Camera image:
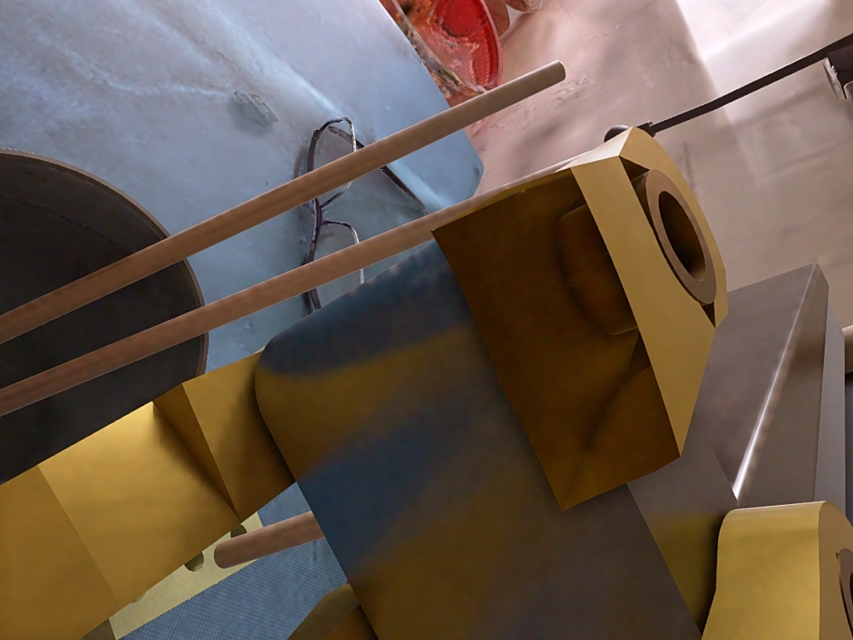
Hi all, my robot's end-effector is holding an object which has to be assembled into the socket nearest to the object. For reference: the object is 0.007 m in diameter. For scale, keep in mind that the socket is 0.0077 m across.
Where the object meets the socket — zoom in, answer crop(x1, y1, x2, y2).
crop(140, 500, 280, 640)
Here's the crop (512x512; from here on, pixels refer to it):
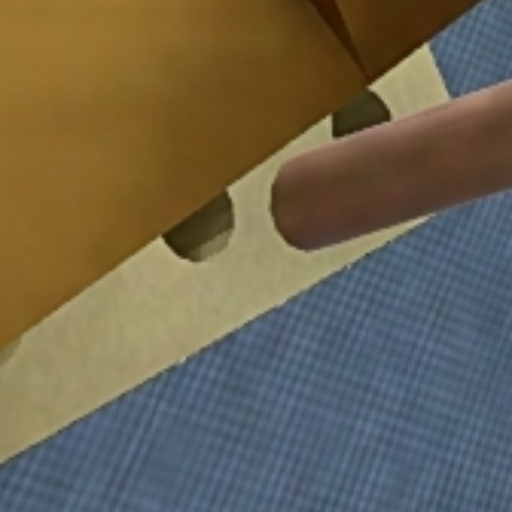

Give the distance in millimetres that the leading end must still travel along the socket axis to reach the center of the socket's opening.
10 mm

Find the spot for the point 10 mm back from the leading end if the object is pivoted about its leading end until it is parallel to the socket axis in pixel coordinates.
[408, 147]

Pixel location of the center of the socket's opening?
[194, 211]

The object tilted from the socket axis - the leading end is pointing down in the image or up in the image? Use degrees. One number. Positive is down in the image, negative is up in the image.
-6

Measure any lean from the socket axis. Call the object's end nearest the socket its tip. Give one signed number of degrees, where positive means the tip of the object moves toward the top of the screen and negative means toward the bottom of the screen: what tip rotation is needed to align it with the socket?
-6

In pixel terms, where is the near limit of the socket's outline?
[157, 229]

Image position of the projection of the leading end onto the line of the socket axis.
[293, 158]

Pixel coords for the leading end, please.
[304, 202]

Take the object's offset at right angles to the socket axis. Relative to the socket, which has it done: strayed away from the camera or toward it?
toward

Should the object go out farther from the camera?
Yes

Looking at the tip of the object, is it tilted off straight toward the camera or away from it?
Away

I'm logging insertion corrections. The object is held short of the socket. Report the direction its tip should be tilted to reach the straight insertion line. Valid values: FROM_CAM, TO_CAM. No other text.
TO_CAM

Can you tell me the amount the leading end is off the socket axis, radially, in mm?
3
